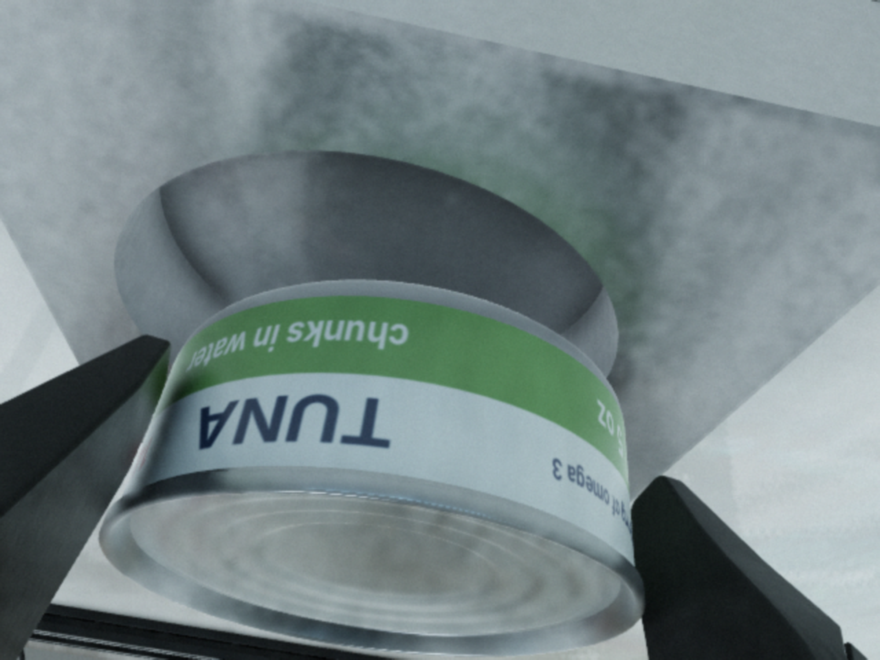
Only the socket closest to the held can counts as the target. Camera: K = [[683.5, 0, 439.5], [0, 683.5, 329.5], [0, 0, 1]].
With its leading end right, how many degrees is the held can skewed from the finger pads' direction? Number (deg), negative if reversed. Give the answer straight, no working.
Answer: 0

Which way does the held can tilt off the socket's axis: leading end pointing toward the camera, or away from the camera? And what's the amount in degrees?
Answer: away, 1 deg

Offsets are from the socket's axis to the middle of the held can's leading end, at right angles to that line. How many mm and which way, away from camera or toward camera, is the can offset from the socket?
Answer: 16.2 mm away from the camera.

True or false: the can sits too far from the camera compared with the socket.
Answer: True

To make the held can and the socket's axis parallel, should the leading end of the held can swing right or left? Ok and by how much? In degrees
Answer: right, 1 deg

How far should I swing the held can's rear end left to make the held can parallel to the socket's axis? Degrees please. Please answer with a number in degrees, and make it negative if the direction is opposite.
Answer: 1
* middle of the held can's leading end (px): (400, 410)
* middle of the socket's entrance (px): (366, 342)
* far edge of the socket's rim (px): (353, 443)
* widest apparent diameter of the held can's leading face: 431 px
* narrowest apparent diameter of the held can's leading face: 215 px
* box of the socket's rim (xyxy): [114, 150, 616, 449]
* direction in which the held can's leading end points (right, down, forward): [0.10, -0.80, 0.59]
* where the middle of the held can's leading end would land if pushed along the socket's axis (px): (402, 394)
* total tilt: 2 deg
